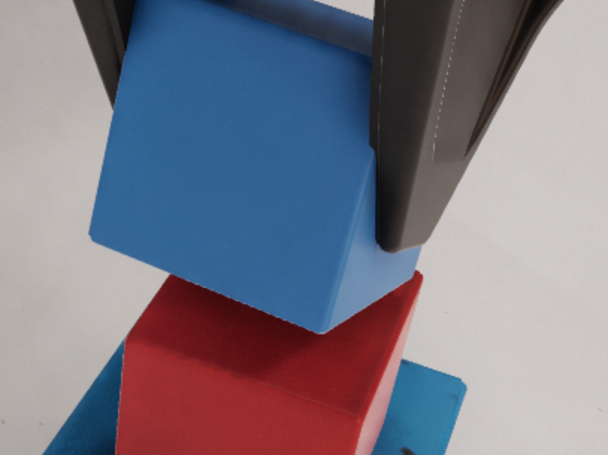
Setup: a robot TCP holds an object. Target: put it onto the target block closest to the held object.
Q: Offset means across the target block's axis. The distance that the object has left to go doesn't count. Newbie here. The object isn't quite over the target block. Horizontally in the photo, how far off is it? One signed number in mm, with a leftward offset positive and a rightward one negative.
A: +4 mm
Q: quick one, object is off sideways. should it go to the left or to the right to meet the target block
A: to the right
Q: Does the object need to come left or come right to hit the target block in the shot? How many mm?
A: Right, 4 mm
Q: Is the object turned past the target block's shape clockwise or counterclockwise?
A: clockwise
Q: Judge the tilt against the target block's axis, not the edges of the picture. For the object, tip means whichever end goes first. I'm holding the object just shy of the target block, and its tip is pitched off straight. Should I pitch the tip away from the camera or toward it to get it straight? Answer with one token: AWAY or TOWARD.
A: AWAY
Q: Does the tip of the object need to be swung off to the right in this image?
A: Yes.
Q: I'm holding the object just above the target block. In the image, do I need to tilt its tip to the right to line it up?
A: Yes
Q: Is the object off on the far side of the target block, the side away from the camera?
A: No
